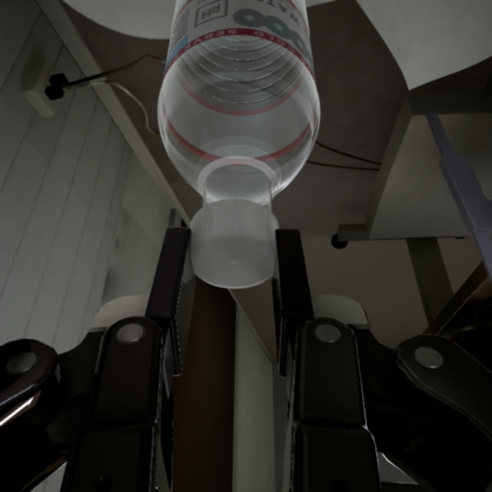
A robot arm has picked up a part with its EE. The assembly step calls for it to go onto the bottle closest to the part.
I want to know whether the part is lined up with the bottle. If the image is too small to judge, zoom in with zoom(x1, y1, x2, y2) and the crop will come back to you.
zoom(110, 70, 370, 330)
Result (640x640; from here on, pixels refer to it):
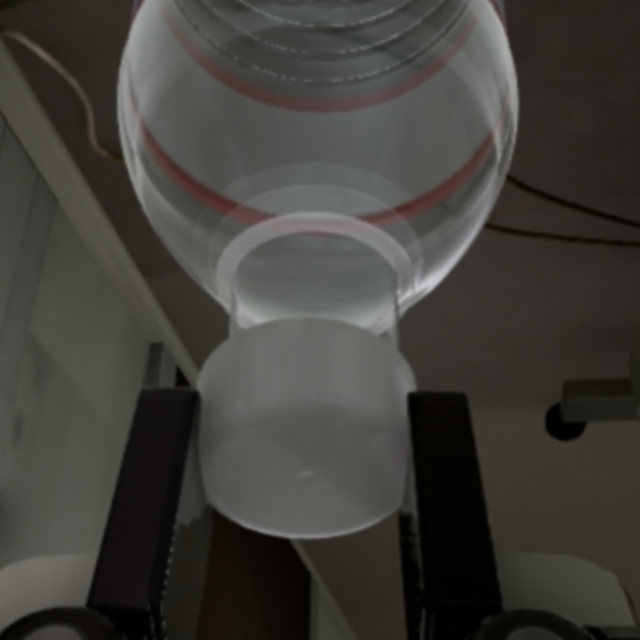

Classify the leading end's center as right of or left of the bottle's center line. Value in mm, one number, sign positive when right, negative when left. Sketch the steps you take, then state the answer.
Leading end at [307, 397], bottle at [315, 290]
Gap along the axis ≈ 23.7 mm
Pushed straight on, it lands at [310, 256]
Its miss has a component of 5.4 px left
Scale that way ≈ 7.08 px/mm
Offset = 5.4 / 7.08 = 0.8 mm
Final answer: -0.8

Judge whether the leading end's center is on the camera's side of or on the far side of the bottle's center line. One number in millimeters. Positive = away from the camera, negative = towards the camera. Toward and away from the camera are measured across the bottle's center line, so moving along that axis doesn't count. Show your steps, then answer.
Leading end at [307, 397], bottle at [315, 290]
Gap along the axis ≈ 23.7 mm
Pushed straight on, it lands at [310, 256]
Its miss has a component of 34.0 px towards the camera
Scale that way ≈ 4.78 px/mm
Offset = 34.0 / 4.78 = 7.1 mm
Final answer: -7.1

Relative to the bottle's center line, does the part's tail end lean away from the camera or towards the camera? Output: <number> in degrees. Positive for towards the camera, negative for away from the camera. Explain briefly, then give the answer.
Leading end at [307, 397]
10 mm back along its center line: [306, 459]
If it were straight, that would be at [305, 465]
The difference has a component of 5.3 px towards the camera
At about 4.33 px/mm, that's 5.3 / 4.33 = 1.2 mm
Its tail end leans asin(1.2 / 10) = 7° that way, so its leading end points away from the camera
Final answer: 7

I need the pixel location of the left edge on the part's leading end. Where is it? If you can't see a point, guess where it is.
[197, 395]

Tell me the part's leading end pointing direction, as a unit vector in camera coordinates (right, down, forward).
[-0.01, -0.77, 0.64]

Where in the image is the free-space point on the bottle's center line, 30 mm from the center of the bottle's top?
[311, 469]
